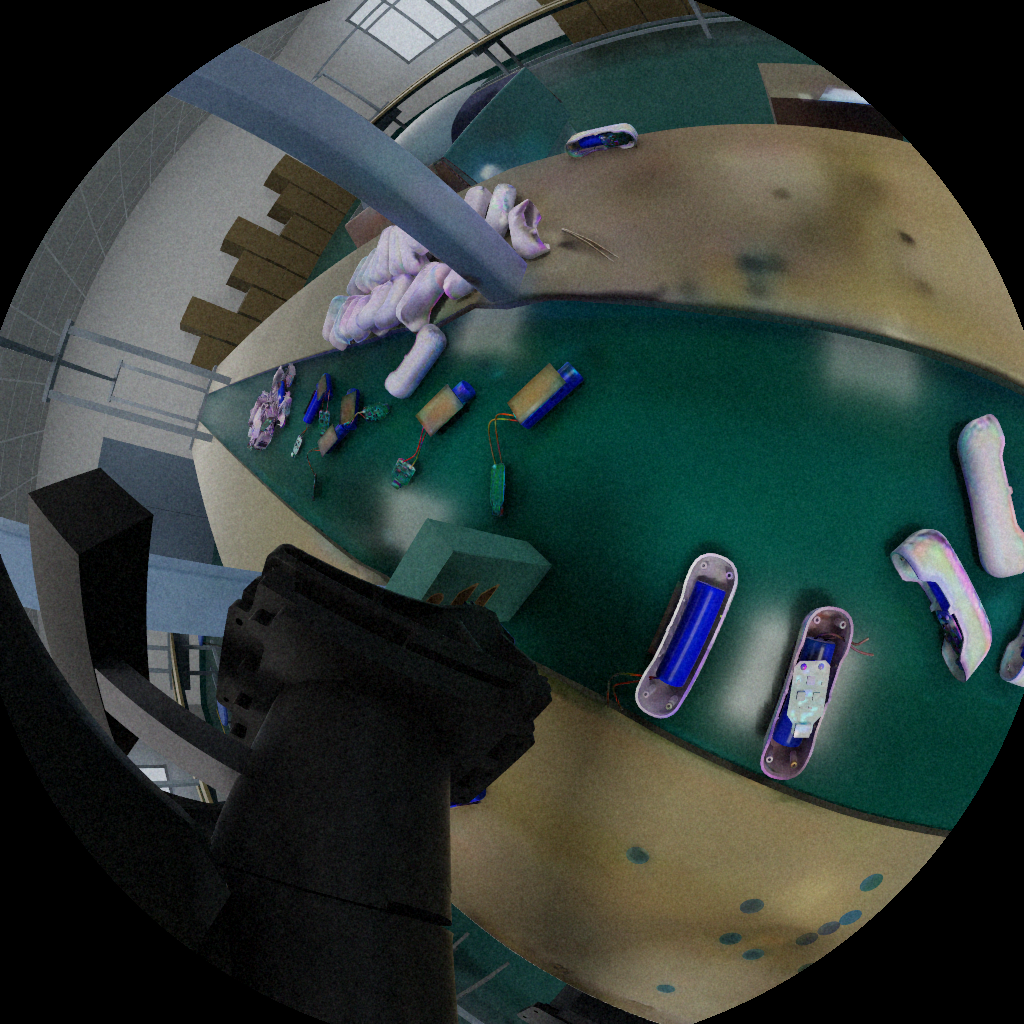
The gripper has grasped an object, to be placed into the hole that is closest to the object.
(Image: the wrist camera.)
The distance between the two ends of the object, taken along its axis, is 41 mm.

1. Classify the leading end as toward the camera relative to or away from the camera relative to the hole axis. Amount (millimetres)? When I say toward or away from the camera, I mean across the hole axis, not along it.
0 mm

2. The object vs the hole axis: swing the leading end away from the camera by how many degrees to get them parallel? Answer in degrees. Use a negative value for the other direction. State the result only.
-5

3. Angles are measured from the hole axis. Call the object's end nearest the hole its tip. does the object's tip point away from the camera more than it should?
yes
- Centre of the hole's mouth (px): [459, 601]
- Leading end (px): [463, 606]
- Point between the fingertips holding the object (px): [474, 625]
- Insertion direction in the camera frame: [-0.60, -0.57, 0.56]
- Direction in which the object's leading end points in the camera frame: [-0.60, -0.51, 0.62]
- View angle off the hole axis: 61 degrees
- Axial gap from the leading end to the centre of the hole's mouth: 5 mm
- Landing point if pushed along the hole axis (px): [459, 601]
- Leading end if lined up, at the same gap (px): [464, 606]
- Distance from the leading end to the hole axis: 0 mm
